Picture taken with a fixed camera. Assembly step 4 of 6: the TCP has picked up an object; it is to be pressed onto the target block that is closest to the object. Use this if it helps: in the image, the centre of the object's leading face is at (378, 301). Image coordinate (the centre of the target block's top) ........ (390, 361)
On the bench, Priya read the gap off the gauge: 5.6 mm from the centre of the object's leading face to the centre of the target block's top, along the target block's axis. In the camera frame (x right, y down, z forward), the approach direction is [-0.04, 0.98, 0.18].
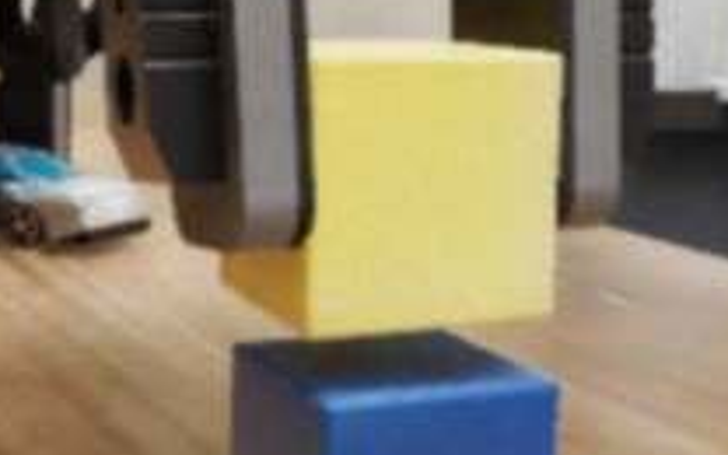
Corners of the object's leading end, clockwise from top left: (218, 285), (436, 268), (553, 320), (306, 343)
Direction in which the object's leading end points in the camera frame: [-0.02, 0.98, 0.20]
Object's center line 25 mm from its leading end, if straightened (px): (388, 54)
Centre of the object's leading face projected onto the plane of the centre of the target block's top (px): (376, 355)
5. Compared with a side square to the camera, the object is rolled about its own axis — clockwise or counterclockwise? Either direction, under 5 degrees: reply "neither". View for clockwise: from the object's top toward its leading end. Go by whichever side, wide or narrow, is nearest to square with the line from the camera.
Counterclockwise
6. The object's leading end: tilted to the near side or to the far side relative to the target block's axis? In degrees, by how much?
Far side, 1 degree
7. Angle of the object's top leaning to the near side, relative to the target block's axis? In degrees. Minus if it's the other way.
1
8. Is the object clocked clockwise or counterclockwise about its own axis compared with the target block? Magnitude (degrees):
Clockwise, 1 degree
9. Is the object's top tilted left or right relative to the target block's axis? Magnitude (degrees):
Left, 1 degree
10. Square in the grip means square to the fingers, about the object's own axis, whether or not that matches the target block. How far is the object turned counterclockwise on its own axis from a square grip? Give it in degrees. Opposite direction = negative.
-1
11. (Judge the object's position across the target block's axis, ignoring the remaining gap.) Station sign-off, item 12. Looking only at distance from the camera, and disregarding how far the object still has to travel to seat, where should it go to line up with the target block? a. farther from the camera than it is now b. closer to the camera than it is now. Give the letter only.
b
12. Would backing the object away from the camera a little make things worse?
Yes
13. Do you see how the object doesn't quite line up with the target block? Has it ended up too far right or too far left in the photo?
It's ended up too far left.
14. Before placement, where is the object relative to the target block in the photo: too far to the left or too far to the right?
It's too far to the left.
